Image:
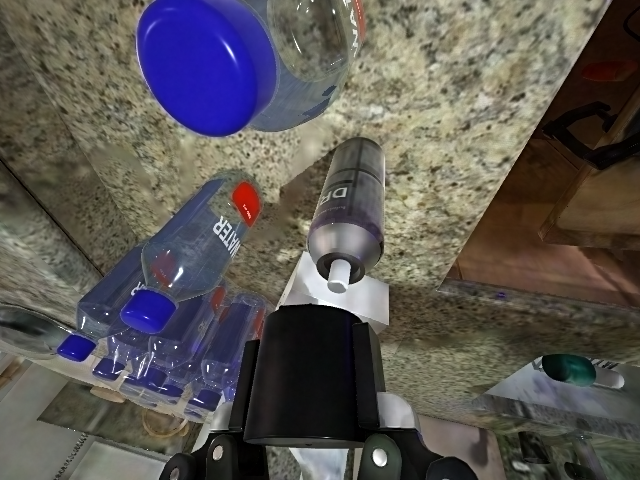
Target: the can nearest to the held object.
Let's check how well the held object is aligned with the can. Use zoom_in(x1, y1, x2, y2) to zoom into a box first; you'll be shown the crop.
zoom_in(230, 250, 410, 430)
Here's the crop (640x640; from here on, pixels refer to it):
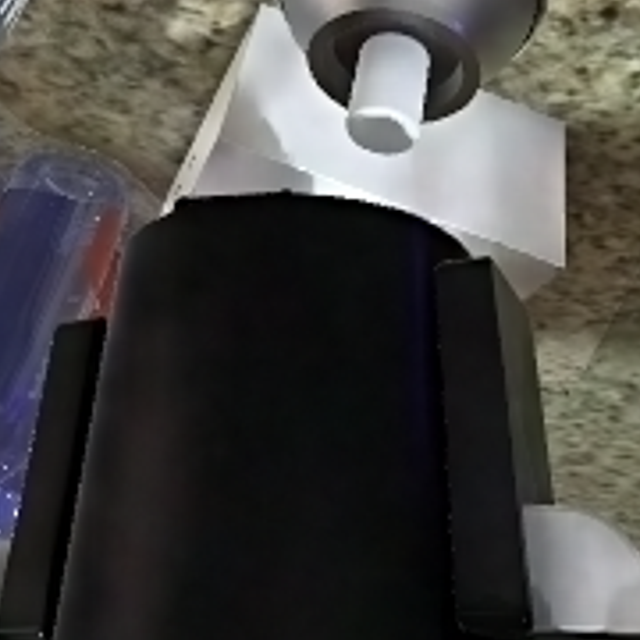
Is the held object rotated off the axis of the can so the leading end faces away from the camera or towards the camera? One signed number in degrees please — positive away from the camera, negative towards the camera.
-3.9
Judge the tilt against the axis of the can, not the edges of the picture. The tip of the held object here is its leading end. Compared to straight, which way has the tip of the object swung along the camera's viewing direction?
Toward the camera
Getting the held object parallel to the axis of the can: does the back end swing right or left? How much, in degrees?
Left, 9.7 deg
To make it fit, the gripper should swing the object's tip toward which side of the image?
Right
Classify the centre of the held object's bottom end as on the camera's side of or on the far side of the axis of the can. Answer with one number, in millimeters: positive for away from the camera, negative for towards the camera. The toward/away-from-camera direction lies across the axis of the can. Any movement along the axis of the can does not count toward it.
4.6
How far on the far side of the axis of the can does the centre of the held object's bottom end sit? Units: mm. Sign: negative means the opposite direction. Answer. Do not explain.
4.6
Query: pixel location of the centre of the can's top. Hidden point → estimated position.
[381, 136]
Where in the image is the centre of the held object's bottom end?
[297, 276]
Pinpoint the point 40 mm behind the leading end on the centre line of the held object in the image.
[284, 610]
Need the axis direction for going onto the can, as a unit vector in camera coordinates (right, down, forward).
[0.19, -0.68, 0.71]
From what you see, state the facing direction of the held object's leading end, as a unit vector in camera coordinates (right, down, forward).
[0.02, -0.75, 0.67]
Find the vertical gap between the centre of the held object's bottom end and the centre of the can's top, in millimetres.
24.1 mm
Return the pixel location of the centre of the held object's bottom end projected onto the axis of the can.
[357, 274]
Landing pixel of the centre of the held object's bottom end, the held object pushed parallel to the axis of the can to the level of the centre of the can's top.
[327, 141]
